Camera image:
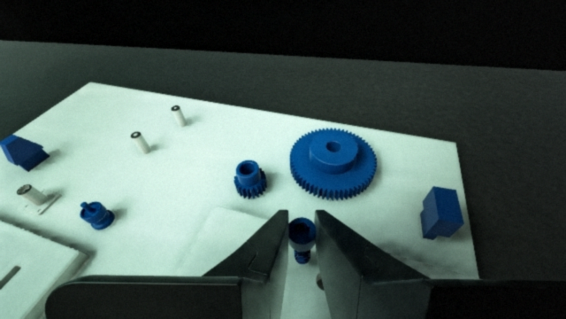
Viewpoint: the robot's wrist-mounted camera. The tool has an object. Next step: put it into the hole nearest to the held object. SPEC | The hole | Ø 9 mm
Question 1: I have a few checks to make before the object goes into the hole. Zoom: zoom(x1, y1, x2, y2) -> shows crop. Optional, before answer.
zoom(240, 199, 360, 319)
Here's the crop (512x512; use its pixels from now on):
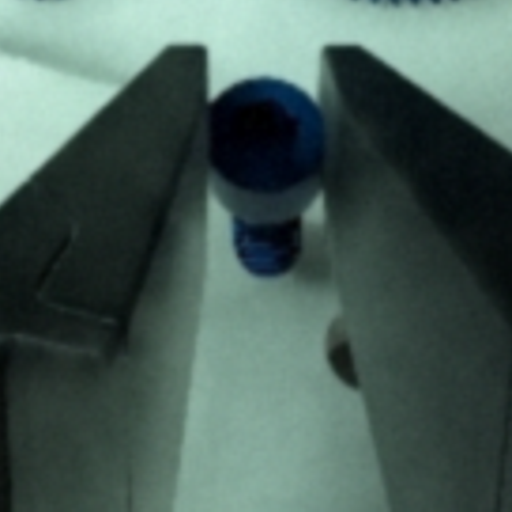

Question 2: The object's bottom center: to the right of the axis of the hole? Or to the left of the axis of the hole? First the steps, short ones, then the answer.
Bottom at [267, 243], hole at [365, 347]
Gap along the axis ≈ 6.8 mm
Pushed straight in, it lands at [266, 263]
Its miss has a component of 108.6 px to the left
Scale that way ≈ 8.54 px/mm
Offset = 108.6 / 8.54 = 12.7 mm
So: Left

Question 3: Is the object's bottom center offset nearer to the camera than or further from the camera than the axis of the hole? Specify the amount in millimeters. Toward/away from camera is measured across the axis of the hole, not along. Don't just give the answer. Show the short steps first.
Bottom at [267, 243], hole at [365, 347]
Gap along the axis ≈ 6.8 mm
Pushed straight in, it lands at [266, 263]
Its miss has a component of 61.7 px further from the camera
Scale that way ≈ 8.76 px/mm
Offset = 61.7 / 8.76 = 7.0 mm
So: 7.0 mm further

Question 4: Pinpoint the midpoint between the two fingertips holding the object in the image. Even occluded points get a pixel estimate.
[252, 93]

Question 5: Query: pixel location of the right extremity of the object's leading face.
[301, 250]

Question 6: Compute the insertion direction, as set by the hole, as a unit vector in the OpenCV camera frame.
[0.05, 0.66, 0.75]

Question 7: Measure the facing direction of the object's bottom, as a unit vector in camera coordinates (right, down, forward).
[0.07, 0.68, 0.73]

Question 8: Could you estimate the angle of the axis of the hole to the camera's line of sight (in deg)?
16

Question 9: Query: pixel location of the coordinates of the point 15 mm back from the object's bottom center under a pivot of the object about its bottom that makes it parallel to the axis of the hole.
[268, 192]
